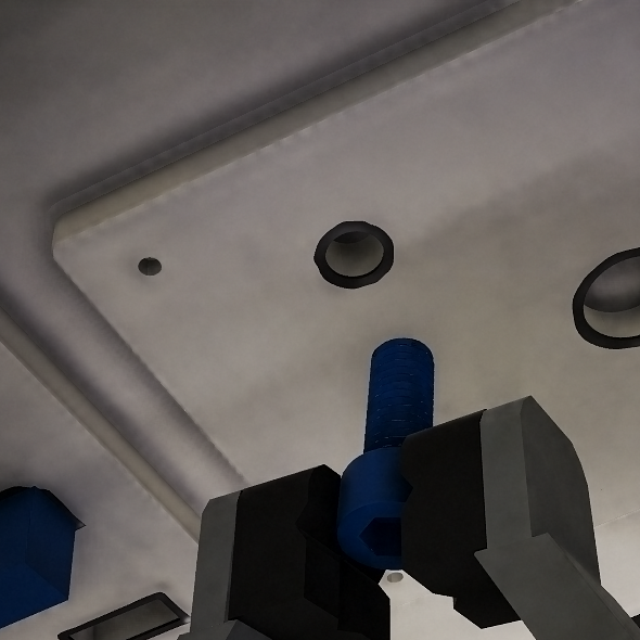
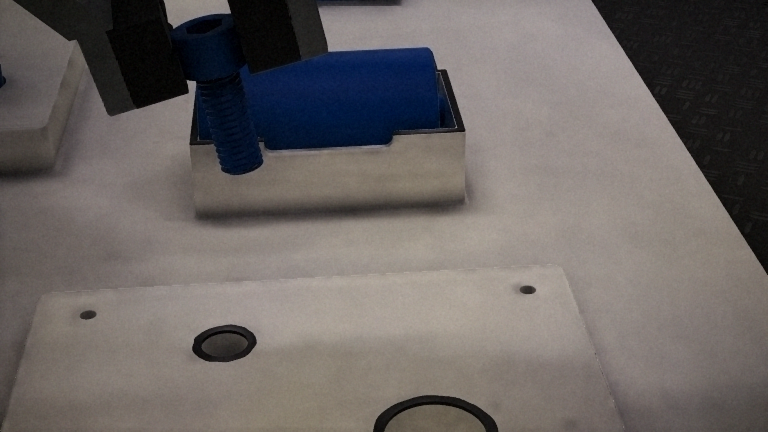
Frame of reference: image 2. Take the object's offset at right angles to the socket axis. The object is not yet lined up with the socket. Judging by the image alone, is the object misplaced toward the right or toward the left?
Toward the right
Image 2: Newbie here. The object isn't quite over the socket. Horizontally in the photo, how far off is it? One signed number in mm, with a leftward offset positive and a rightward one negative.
-6.2 mm
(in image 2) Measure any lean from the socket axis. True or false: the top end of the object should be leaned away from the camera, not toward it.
False
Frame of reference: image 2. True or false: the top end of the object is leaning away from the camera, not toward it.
True
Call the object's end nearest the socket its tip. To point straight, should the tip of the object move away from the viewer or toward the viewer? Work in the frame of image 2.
away
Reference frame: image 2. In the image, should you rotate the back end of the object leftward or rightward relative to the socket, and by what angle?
Rightward, 10°
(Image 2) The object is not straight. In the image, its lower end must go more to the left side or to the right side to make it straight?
left
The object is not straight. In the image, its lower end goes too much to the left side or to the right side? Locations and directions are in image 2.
right
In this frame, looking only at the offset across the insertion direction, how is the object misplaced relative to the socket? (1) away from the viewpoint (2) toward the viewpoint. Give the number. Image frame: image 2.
1
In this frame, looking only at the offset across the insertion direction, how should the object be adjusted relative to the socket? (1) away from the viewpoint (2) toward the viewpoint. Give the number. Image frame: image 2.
2
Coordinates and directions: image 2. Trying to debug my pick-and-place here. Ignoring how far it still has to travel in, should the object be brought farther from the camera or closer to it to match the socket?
Closer
